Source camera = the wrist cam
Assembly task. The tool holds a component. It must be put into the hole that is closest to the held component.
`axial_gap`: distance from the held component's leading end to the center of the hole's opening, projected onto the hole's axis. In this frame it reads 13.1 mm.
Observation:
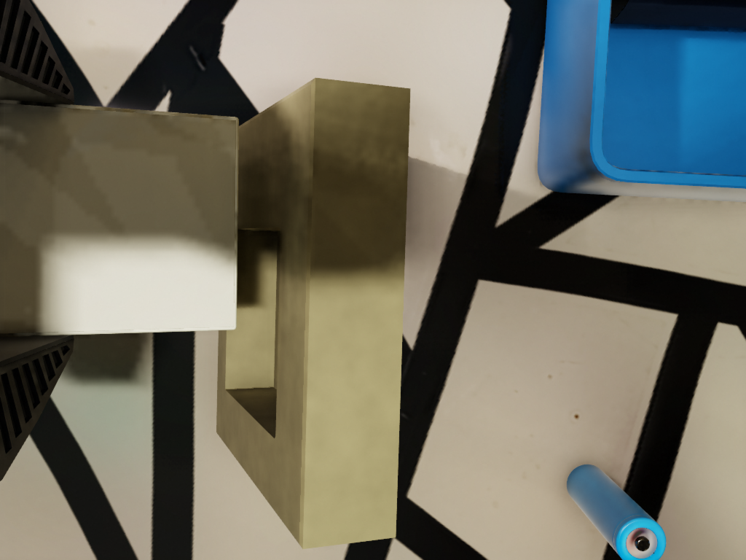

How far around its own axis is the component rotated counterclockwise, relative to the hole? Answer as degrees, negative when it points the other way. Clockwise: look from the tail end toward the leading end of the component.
-1
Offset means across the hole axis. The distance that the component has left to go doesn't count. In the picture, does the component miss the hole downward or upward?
It misses upward in the picture.
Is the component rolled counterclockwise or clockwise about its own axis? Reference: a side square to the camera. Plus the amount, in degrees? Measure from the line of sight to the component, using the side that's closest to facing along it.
0°
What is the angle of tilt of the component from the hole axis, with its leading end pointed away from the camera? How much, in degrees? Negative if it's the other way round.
0
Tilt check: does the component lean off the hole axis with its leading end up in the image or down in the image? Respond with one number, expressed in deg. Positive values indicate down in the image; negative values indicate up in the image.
-1
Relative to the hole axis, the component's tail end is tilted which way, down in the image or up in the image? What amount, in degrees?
down, 1°
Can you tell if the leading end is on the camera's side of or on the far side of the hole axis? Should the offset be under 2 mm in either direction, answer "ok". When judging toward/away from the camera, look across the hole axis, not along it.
camera's side
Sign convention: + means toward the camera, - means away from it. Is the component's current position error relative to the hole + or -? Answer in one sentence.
The error is +.
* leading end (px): (214, 223)
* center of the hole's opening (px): (248, 320)
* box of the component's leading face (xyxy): [195, 116, 239, 330]
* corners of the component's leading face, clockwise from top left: (196, 141), (239, 116), (237, 330), (195, 302)
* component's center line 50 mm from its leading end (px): (42, 219)
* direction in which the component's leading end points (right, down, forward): [0.93, -0.01, 0.38]
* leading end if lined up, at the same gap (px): (209, 320)
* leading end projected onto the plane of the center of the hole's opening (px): (255, 224)
